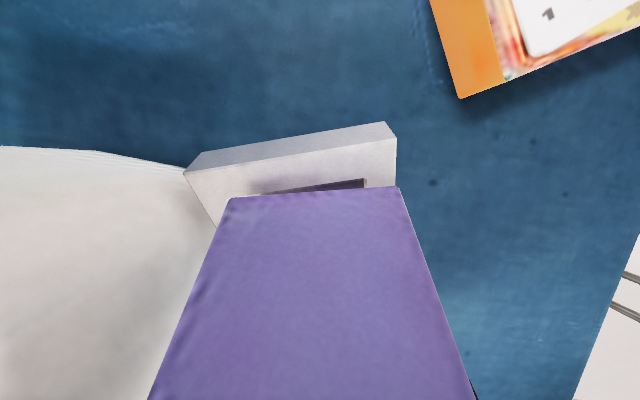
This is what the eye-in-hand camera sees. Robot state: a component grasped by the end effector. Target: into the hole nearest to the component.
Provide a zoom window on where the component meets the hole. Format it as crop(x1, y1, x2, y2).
crop(70, 10, 460, 400)
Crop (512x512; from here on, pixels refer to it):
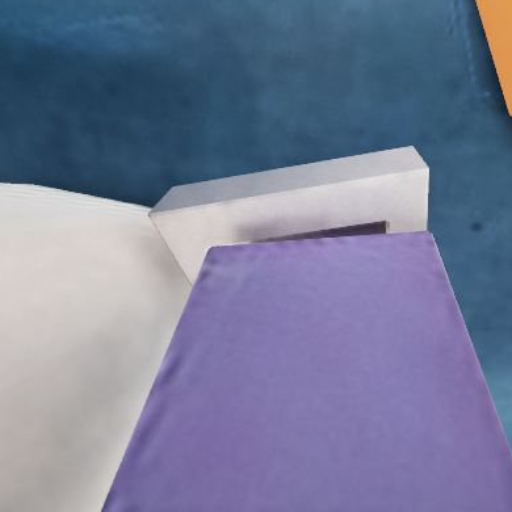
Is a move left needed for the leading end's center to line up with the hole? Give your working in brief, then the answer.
Leading end at [328, 304], hole at [313, 302]
Gap along the axis ≈ 10.5 mm
Pushed straight in, it lands at [328, 285]
Its miss has a component of 14.9 px right
Scale that way ≈ 2.3 px/mm
Offset = 14.9 / 2.3 = 6.5 mm
=> Yes
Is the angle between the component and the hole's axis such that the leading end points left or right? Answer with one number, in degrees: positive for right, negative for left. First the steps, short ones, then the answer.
Leading end at [328, 304]
50 mm back along its center line: [328, 453]
If it were straight, that would be at [330, 446]
The difference has a component of 1.9 px left
At about 3.72 px/mm, that's 1.9 / 3.72 = 0.5 mm
Its tail end leans asin(0.5 / 50) = 1° that way, so its leading end points right
=> 1
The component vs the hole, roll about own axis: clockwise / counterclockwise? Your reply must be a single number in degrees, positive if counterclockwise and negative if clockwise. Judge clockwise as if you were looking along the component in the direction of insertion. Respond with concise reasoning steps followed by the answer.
Across its leading end, its midline runs from [242, 308] to [417, 299]
Matched to the hole, that would run from [244, 312] to [418, 295]
So it's rolled about 5° clockwise
=> -5
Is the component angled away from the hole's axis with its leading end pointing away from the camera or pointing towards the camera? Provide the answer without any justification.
Towards
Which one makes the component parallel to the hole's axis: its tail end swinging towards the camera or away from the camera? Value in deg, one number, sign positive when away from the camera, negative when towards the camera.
-7
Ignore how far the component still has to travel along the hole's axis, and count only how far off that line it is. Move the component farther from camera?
Yes
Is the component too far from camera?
No
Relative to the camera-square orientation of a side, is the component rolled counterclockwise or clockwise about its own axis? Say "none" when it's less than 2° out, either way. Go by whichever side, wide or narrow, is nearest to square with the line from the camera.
Counterclockwise
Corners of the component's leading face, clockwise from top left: [210, 242], [431, 227], [408, 345], [263, 351]
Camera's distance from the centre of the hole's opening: 13.5 cm
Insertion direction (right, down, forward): [-0.01, -0.60, 0.80]
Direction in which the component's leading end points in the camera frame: [0.00, -0.69, 0.72]
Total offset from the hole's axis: 12.1 mm
